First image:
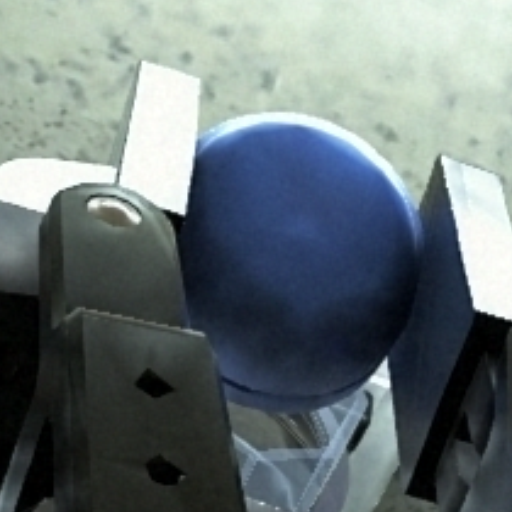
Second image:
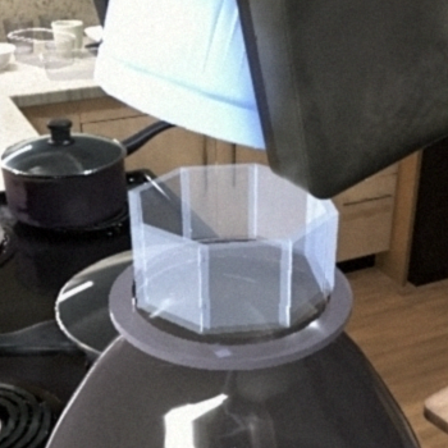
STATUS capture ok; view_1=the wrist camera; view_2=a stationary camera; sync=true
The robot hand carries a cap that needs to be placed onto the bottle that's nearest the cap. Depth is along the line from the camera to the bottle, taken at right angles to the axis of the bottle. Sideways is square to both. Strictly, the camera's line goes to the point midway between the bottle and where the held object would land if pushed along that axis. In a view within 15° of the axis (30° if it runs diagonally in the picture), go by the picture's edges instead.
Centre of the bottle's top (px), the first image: (263, 368)
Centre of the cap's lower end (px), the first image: (269, 281)
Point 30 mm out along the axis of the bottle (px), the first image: (348, 188)
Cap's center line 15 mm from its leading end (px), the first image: (303, 215)
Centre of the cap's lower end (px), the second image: (237, 111)
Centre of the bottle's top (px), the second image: (230, 201)
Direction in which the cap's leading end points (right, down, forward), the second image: [-0.26, 0.89, 0.39]
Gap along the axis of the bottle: 12.5 mm
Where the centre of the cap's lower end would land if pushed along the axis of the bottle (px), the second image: (237, 212)
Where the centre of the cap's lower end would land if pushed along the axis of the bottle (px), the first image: (236, 353)
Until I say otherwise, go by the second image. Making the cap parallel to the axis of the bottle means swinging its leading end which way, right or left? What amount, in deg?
Right, 14.5°
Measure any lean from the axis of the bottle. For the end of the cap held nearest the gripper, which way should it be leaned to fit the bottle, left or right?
left
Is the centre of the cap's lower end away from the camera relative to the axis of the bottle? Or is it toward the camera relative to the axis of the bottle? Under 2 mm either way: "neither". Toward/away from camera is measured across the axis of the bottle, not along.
Toward
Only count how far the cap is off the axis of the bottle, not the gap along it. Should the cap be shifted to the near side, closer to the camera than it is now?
No
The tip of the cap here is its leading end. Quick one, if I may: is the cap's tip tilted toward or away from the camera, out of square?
Toward
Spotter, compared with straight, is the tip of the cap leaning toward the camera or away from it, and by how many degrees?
Toward the camera, 5.7°
